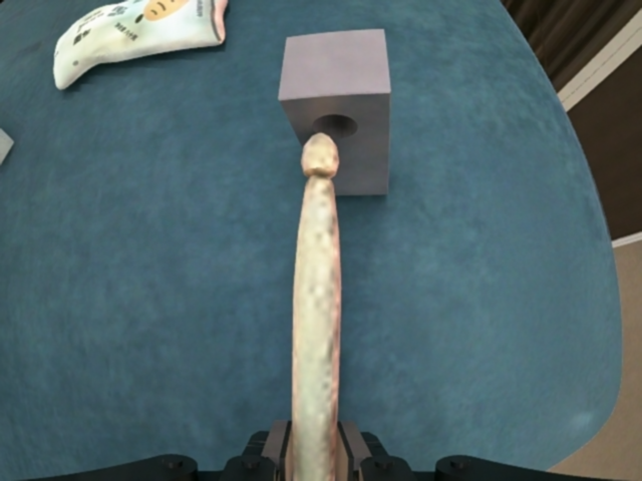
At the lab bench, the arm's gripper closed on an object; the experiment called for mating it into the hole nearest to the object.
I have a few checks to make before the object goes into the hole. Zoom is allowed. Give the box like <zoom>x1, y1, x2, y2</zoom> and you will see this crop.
<zoom>260, 50, 430, 220</zoom>
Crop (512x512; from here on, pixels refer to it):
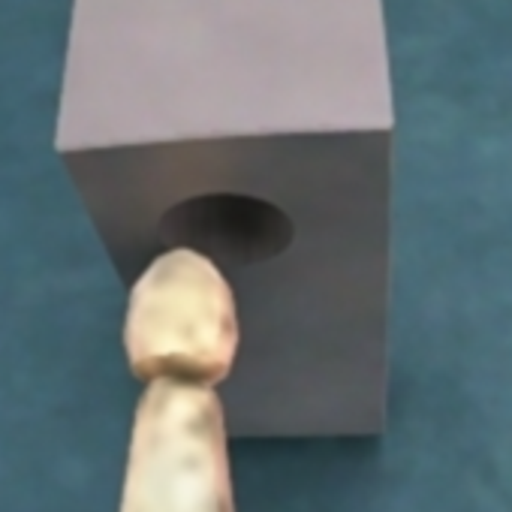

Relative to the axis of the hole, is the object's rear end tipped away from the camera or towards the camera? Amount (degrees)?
4° away

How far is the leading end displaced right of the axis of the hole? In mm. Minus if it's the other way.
-5.2

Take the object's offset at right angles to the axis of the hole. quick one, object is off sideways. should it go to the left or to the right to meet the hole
to the right

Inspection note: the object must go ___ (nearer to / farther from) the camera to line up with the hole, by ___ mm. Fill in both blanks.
Nearer to, 3.1 mm

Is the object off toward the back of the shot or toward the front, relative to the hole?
Toward the back
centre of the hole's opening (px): (225, 231)
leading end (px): (182, 252)
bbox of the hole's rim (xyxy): [156, 193, 294, 266]
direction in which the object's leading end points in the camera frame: [0.02, -0.99, 0.14]
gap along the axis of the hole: 1.4 mm
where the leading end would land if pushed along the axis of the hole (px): (183, 243)
